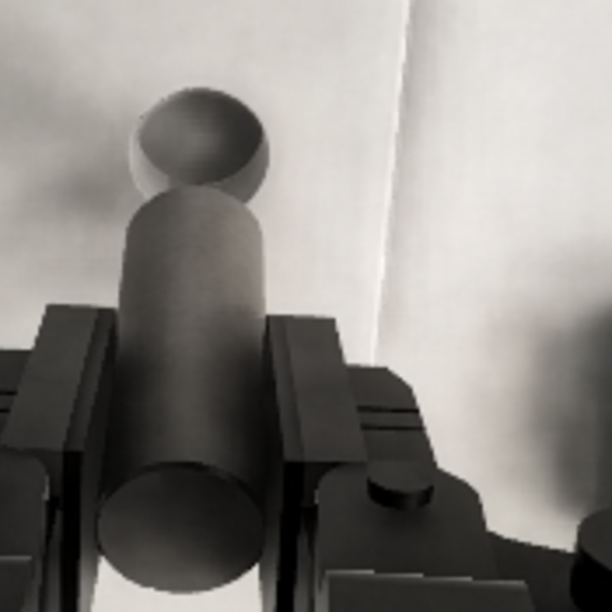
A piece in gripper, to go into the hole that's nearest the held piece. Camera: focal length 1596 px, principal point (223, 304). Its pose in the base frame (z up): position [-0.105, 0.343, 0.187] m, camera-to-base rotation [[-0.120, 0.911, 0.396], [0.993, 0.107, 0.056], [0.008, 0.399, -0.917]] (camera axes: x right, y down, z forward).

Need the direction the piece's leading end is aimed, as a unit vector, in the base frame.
[-0.19, 0.00, -0.98]

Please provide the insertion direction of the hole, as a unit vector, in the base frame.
[0.00, 0.00, -1.00]

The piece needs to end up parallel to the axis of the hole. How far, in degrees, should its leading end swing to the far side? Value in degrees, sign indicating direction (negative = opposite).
11

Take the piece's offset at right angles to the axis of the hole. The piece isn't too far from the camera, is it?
Yes, it is.

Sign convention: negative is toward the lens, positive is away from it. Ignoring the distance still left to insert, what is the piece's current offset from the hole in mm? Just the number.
6.1

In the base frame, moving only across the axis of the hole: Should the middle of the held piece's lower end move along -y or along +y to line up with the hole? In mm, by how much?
0.3 mm -y

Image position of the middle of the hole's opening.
(199, 155)

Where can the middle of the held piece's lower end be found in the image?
(194, 244)

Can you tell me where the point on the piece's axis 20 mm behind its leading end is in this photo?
(189, 344)

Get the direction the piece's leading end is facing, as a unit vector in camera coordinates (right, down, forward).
[0.01, -0.56, 0.83]

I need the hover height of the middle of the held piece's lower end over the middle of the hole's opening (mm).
14.0

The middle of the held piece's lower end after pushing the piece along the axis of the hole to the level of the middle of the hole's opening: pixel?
(195, 202)

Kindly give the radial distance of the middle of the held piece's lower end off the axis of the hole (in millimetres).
6.1
